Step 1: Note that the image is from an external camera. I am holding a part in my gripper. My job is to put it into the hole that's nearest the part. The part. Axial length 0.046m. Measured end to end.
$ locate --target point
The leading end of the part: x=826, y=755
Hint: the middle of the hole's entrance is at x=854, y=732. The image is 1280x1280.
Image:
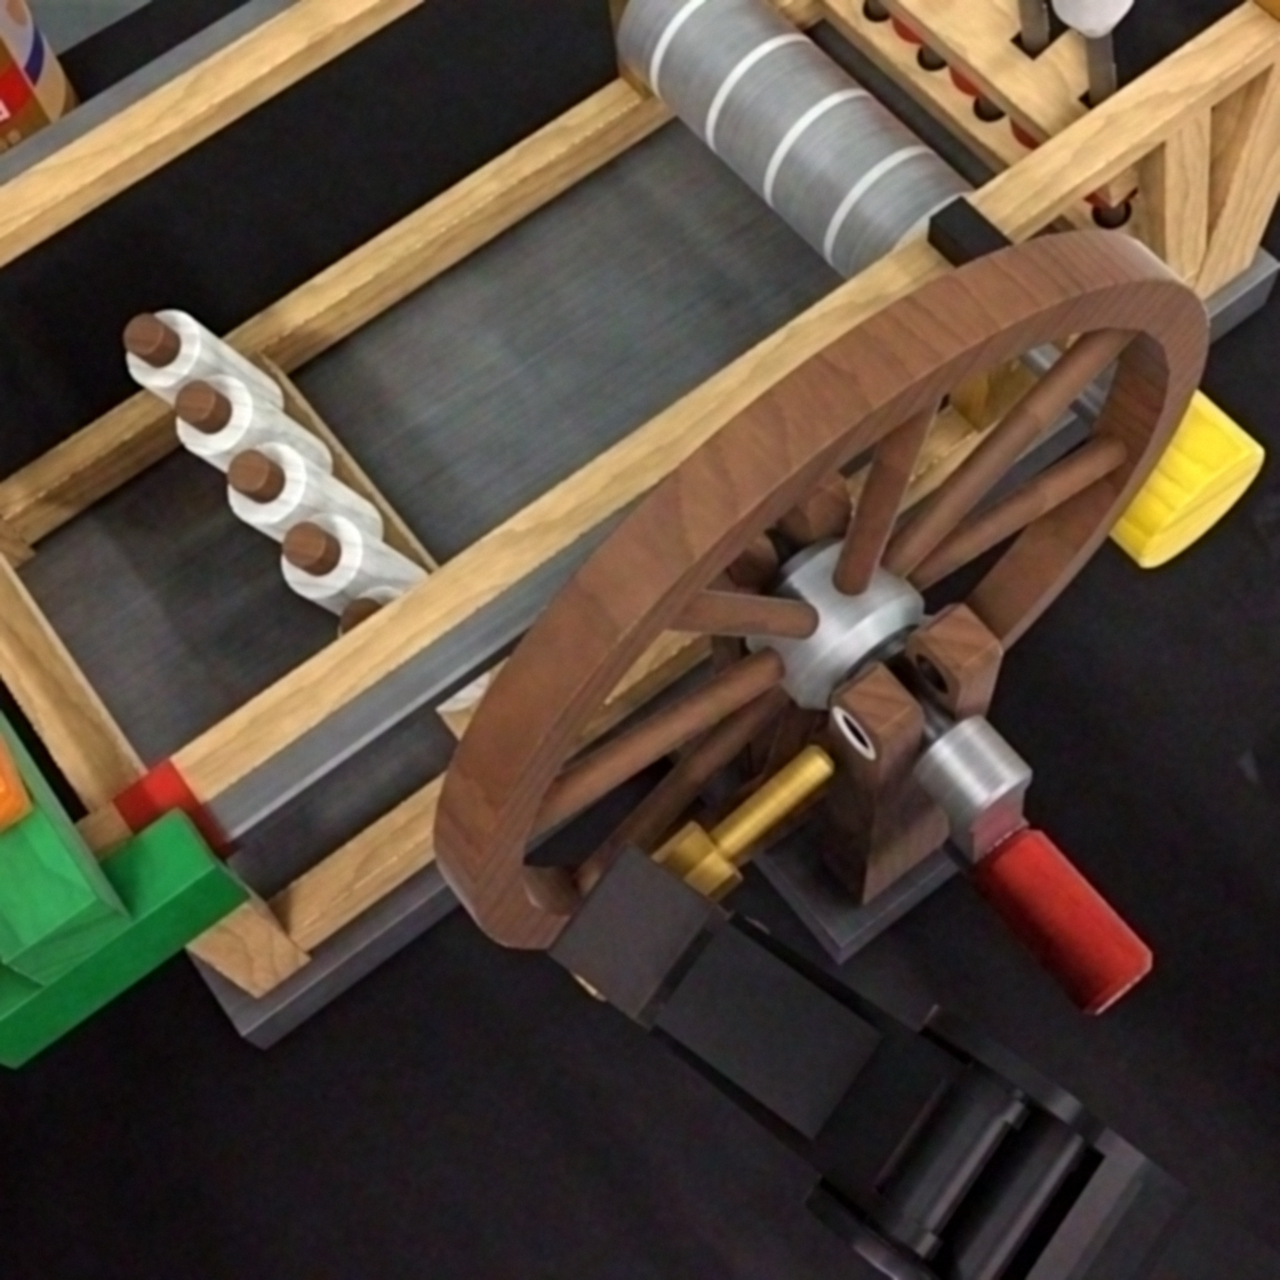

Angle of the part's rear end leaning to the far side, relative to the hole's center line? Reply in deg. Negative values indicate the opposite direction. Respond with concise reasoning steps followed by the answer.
If it were straight, the part would be seen about 79° from end-on
It's seen about 88° from end-on
Its rear end leans 88 - 79 = 9° to the far side, so its leading end points to the near side
Answer: 9
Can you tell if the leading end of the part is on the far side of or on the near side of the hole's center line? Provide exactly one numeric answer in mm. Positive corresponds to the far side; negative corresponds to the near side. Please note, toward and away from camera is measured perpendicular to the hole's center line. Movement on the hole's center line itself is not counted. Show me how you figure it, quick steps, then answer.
Leading end at x=826, y=755, hole at x=854, y=732
Gap along the axis ≈ 5.1 mm
Pushed straight in, it lands at x=854, y=732
Its miss has a component of 0.0 px to the far side
Scale that way ≈ 1.55 px/mm
Offset = 0.0 / 1.55 = 0.0 mm
Answer: 0.0
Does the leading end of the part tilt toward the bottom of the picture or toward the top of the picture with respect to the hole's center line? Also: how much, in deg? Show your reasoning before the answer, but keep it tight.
Leading end at x=826, y=755
20 mm back along its center line: x=718, y=849
If it were straight, that would be at x=713, y=842
The difference has a component of 9.0 px toward the bottom of the picture
At about 7.27 px/mm, that's 9.0 / 7.27 = 1.2 mm
Its rear end leans asin(1.2 / 20) = 3° that way, so its leading end points toward the top of the picture
Answer: 3° up
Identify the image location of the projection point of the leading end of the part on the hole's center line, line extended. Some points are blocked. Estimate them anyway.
x=826, y=754
